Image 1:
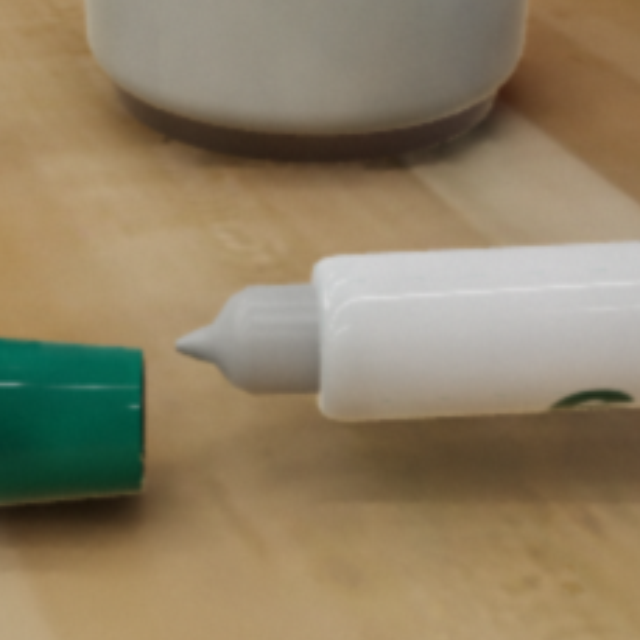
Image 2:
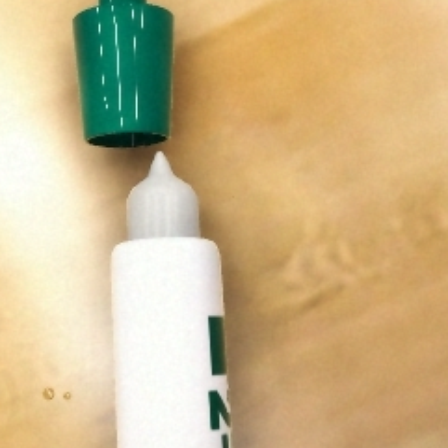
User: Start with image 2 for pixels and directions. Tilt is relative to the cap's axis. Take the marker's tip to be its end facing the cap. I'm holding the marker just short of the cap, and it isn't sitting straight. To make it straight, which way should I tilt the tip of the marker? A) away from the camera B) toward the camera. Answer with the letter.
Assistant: B
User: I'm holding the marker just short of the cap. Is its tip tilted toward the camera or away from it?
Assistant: Away from the camera.
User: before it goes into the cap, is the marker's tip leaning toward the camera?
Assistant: no
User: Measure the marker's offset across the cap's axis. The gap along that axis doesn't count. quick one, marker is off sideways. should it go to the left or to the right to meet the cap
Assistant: to the left
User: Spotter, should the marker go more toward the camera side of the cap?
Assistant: No
